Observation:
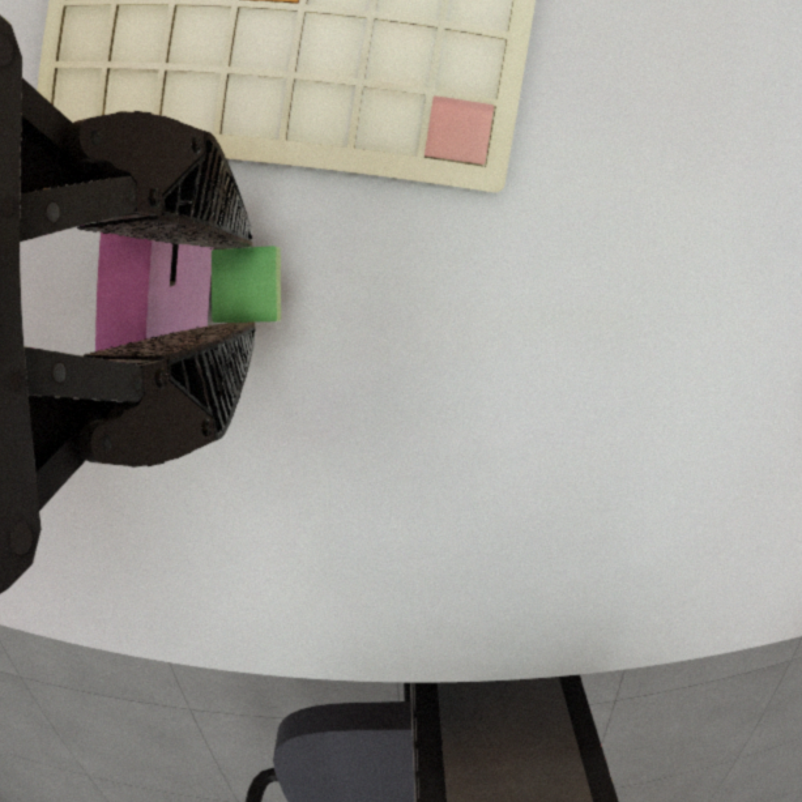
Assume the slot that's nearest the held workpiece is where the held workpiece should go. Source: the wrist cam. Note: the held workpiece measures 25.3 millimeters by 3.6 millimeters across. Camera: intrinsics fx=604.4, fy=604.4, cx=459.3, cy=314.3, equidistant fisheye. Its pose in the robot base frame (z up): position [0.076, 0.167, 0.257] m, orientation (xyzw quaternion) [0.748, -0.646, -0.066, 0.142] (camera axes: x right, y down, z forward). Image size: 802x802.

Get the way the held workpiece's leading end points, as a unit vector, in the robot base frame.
[-0.21, 0.96, -0.19]

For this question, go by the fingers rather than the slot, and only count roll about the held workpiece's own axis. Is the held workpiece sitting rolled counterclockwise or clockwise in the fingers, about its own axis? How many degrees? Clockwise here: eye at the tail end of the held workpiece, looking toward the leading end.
Clockwise, 2.3°

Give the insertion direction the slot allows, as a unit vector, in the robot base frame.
[0.00, 1.00, 0.00]

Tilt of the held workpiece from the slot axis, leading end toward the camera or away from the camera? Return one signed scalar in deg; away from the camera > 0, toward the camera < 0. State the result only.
14.0

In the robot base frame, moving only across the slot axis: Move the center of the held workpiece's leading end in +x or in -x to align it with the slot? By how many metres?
+x, 0.0118 m

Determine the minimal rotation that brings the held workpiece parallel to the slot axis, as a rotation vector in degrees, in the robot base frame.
[11, 0, -12]

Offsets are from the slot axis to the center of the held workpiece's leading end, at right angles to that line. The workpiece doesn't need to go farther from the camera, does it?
Yes, it does.

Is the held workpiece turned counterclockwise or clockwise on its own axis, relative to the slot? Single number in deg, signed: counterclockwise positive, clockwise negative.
-8.2

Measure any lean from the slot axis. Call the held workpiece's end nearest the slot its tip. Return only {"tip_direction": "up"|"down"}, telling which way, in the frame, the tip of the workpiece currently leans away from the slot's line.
{"tip_direction": "down"}

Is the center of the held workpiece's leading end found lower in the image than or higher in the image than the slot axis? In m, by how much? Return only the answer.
Lower, 0.0128 m

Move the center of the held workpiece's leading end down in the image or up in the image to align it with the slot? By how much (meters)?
Up, 0.0128 m
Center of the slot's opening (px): [175, 244]
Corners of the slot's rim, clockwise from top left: [176, 206], [182, 206], [175, 281], [169, 283]
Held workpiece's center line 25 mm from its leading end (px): [277, 283]
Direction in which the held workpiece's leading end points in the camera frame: [-0.99, 0.02, 0.12]
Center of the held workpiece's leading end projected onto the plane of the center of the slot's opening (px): [169, 280]
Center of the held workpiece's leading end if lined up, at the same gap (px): [220, 250]
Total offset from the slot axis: 0.0130 m
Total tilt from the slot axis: 16.3°
